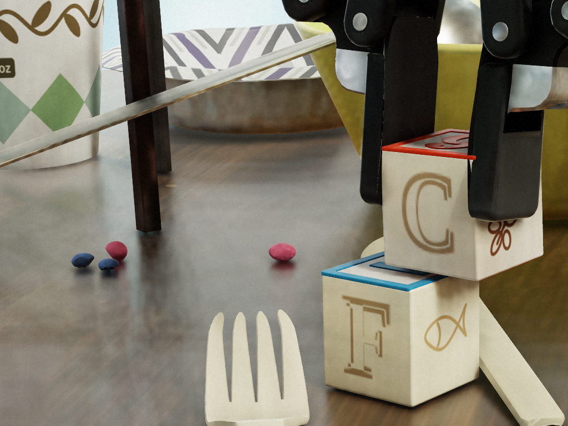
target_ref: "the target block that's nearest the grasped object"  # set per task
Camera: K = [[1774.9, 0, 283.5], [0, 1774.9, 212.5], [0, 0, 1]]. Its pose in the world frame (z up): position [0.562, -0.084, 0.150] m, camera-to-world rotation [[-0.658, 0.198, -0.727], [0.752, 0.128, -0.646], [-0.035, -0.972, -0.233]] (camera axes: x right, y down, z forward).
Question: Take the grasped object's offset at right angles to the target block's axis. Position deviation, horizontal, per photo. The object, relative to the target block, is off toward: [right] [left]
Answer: Right
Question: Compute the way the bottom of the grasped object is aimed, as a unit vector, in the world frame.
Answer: [0.00, 0.00, -1.00]
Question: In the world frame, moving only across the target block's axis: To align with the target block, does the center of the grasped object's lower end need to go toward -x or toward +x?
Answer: +x
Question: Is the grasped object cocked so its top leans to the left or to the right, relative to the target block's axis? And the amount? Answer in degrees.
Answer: 0°
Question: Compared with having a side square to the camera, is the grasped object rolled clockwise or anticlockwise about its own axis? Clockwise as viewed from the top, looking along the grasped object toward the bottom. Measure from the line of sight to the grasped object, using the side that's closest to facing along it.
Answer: Clockwise
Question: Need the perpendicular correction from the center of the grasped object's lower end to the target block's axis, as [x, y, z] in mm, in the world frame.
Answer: [9.2, -13.4, 0.0]
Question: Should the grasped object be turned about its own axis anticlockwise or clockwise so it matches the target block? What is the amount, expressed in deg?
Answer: 1° clockwise
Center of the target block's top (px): (399, 267)
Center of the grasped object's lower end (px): (464, 260)
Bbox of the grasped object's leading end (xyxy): [383, 240, 544, 282]
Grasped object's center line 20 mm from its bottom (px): (463, 182)
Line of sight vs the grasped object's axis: 75°
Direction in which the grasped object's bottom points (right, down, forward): [0.03, 0.97, 0.23]
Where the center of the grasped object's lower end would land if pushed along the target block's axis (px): (464, 267)
